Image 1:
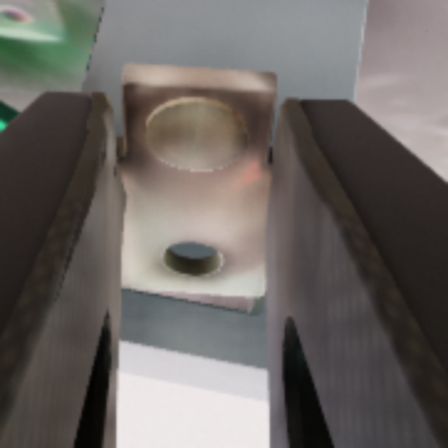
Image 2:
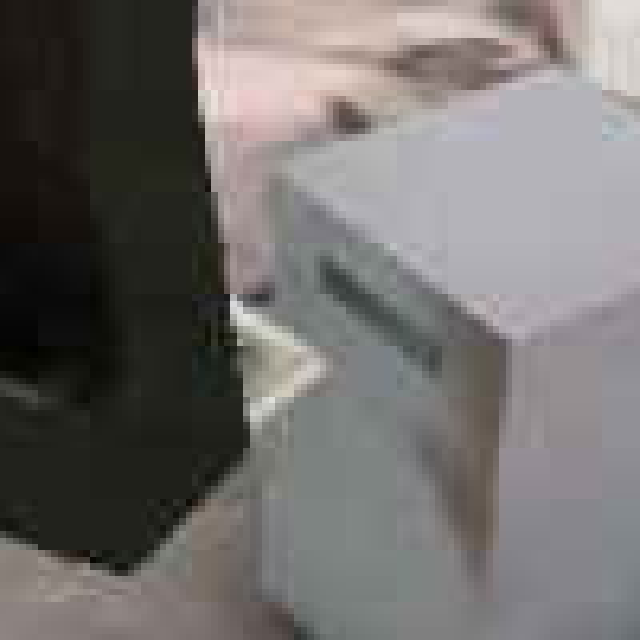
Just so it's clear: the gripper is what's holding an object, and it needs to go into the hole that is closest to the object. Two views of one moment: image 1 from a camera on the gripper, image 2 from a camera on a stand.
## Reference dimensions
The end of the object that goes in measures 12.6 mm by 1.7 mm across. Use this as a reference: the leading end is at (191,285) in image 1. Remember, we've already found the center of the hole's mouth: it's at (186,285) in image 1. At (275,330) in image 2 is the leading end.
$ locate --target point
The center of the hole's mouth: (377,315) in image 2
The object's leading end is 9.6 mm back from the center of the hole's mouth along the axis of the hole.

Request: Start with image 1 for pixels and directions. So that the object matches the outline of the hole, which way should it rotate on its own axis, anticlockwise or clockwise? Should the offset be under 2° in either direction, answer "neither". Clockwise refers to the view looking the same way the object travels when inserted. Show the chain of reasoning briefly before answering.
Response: Across its leading end, its midline runs from (119,280) to (263,290)
Matched to the hole, that would run from (121,273) to (262,297)
So it's rolled about 7° anticlockwise
Answer: Clockwise

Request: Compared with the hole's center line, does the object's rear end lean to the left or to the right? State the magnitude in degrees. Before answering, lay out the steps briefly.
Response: Leading end at (191,285)
20 mm back along its center line: (197,134)
If it were straight, that would be at (192,222)
The difference has a component of 5.2 px to the right
At about 14.77 px/mm, that's 5.2 / 14.77 = 0.4 mm
Its rear end leans asin(0.4 / 20) = 1° that way, so its leading end points to the left
Answer: Right, 1°

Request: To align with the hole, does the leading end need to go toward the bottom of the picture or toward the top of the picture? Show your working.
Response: Leading end at (191,285), hole at (186,285)
Gap along the axis ≈ 9.6 mm
Pushed straight in, it lands at (190,305)
Its miss has a component of 20.5 px toward the bottom of the picture
Scale that way ≈ 10.22 px/mm
Offset = 20.5 / 10.22 = 2.0 mm
Answer: Up

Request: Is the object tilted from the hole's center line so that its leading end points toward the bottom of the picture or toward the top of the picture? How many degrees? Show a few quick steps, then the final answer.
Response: Leading end at (191,285)
20 mm back along its center line: (197,134)
If it were straight, that would be at (192,222)
The difference has a component of 93.5 px toward the top of the picture
At about 14.07 px/mm, that's 93.5 / 14.07 = 6.6 mm
Its rear end leans asin(6.6 / 20) = 19° that way, so its leading end points toward the bottom of the picture
Answer: Down, 19°
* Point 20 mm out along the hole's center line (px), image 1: (185,231)
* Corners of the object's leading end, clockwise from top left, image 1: (121,271), (263,281), (262,299), (118,289)
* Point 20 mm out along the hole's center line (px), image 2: (170,400)
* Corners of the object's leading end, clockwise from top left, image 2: (224,292), (321,353), (328,369), (231,307)
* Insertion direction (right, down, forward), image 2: [0.84, -0.32, 0.44]
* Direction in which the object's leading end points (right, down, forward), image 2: [0.76, -0.59, 0.26]
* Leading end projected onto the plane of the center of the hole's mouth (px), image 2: (372,290)

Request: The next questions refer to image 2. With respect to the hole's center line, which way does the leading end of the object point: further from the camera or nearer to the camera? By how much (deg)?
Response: Nearer, 11°

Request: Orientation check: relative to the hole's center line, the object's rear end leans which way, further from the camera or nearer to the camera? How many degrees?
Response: Further, 11°
